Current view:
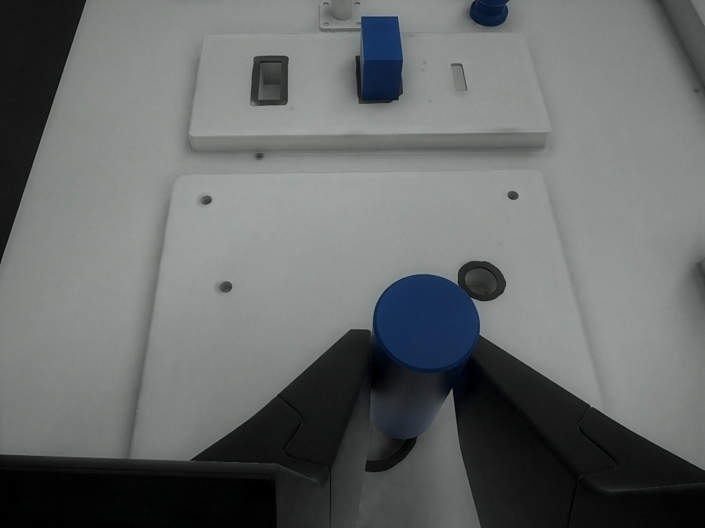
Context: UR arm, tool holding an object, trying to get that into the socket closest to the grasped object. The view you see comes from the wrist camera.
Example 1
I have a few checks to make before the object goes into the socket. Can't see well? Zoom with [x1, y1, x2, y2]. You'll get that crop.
[280, 248, 560, 528]
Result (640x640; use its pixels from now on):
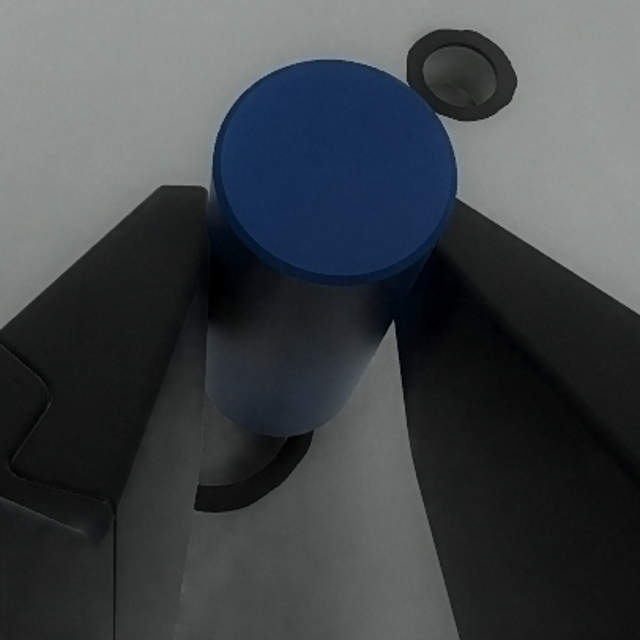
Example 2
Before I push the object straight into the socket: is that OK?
No. Swing the object's top 4° away from the viewer, pivoting on its lower end. Shift the object 5.5 mm to the left and 3.9 mm toward the viewer. Then slide it straight in.
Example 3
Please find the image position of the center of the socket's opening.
x=210, y=400
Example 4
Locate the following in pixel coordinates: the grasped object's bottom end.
x=277, y=354
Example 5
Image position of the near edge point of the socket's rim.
x=190, y=484
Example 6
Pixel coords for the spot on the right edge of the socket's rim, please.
x=292, y=421
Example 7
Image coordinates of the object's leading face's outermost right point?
x=358, y=374
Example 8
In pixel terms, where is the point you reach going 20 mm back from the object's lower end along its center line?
x=294, y=295
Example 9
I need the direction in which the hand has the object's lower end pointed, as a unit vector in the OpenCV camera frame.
[0.00, 0.46, 0.89]
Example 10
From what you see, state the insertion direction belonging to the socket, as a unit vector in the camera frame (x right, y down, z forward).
[-0.02, 0.52, 0.85]
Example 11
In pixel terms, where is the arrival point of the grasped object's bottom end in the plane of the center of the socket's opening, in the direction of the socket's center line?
x=270, y=377
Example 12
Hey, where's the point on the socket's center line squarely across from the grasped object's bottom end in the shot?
x=214, y=378
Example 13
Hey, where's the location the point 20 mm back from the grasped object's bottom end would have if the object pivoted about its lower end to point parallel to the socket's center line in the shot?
x=298, y=279
